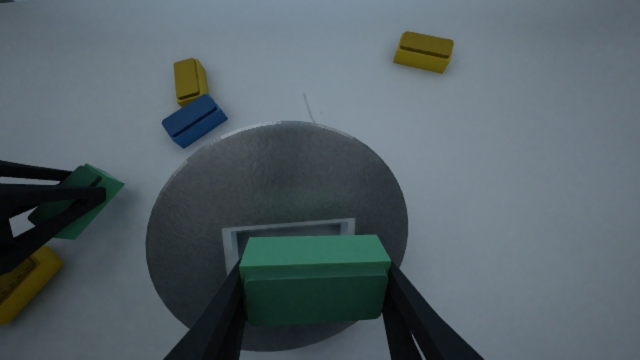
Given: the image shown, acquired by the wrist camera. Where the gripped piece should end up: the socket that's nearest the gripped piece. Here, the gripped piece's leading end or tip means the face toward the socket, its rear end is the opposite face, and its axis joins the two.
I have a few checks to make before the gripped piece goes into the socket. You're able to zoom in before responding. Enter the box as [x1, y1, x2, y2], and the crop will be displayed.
[170, 100, 410, 340]
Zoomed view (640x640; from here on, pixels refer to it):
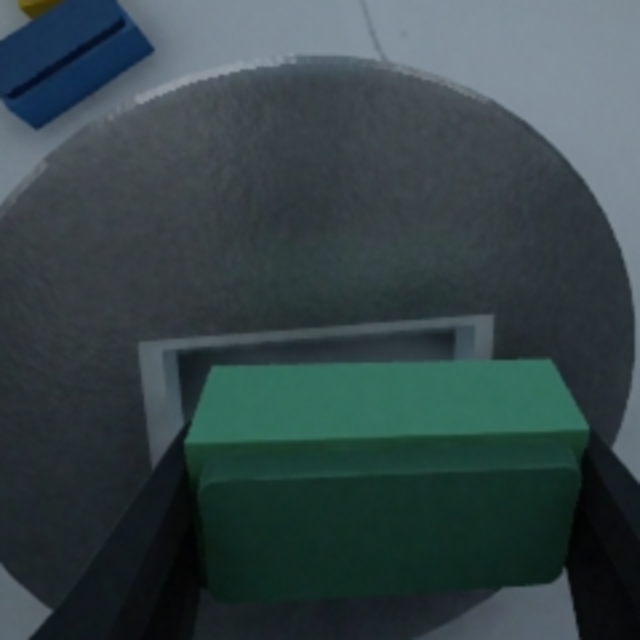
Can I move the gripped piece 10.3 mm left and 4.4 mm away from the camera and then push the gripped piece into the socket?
No. Swing the gripped piece's rear end 7 degrees right and 5 degrees towards the camera, pivoting on its leading end. Then make that move, and slide it straight in.
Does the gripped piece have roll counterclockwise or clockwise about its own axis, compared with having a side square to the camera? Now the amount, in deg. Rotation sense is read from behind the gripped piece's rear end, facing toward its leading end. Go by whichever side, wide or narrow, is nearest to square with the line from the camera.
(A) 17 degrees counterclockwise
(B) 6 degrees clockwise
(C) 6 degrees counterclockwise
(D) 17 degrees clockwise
B
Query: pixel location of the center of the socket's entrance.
(328, 408)
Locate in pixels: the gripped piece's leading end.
(383, 429)
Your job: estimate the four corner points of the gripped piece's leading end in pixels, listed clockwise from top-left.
(210, 365), (551, 358), (531, 484), (223, 497)
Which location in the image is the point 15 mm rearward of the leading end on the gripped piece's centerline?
(389, 491)
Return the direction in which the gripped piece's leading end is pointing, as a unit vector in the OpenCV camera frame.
[-0.09, -0.36, 0.93]
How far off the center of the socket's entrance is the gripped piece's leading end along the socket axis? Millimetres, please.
18.0 mm
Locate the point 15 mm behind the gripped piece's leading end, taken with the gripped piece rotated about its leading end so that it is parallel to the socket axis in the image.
(399, 483)
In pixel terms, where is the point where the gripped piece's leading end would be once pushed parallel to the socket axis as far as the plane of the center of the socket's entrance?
(369, 380)
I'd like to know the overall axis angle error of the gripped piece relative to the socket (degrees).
9
